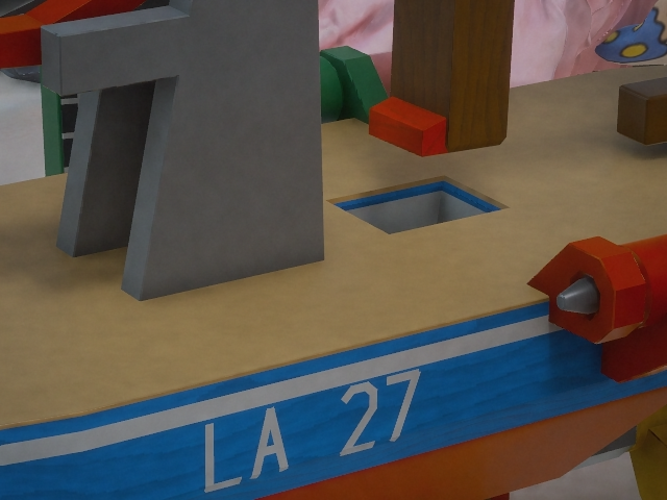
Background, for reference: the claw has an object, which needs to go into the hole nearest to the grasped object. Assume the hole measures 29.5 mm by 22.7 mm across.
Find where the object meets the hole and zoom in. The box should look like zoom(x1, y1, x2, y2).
zoom(170, 0, 580, 410)
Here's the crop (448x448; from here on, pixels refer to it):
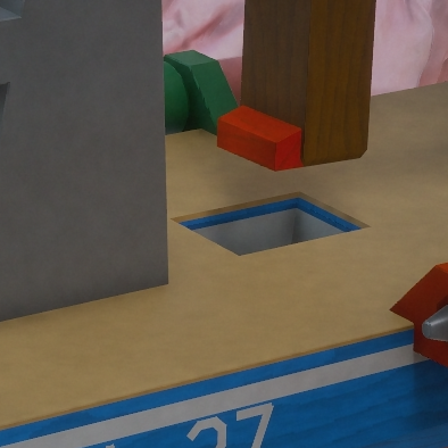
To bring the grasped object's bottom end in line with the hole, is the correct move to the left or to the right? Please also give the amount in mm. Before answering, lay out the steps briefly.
Bottom at [289, 152], hole at [270, 222]
Gap along the axis ≈ 15.0 mm
Pushed straight in, it lands at [287, 223]
Its miss has a component of 17.1 px to the right
Scale that way ≈ 4.99 px/mm
Offset = 17.1 / 4.99 = 3.4 mm
So: 3.4 mm left
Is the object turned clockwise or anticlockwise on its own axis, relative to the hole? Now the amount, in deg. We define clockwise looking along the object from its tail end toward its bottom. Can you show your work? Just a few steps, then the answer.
Across its bottom, its midline runs from [244, 159] to [333, 145]
Matched to the hole, that would run from [244, 159] to [333, 146]
So it's rolled about 1° anticlockwise
So: 1° anticlockwise
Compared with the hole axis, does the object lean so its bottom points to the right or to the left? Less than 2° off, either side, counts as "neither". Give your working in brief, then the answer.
Bottom at [289, 152]
20 mm back along its center line: [294, 54]
If it were straight, that would be at [292, 55]
The difference has a component of 2.2 px to the right
At about 5.1 px/mm, that's 2.2 / 5.1 = 0.4 mm
Its tail end leans asin(0.4 / 20) = 1° that way, so its bottom points to the left
So: neither
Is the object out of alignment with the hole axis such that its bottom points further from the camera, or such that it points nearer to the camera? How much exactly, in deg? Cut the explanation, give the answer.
3° nearer
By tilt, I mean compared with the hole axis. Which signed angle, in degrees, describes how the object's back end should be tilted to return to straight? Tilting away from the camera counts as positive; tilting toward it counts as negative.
-3°
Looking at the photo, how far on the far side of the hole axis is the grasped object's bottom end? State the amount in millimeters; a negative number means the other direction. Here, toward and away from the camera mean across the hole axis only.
-0.4
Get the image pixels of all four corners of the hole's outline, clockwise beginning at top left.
[171, 218], [299, 192], [369, 226], [239, 255]
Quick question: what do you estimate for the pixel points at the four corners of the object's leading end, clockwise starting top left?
[213, 146], [301, 133], [366, 159], [276, 173]
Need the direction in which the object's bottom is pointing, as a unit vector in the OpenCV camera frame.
[-0.04, 0.95, 0.31]
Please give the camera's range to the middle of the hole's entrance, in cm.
57.1 cm
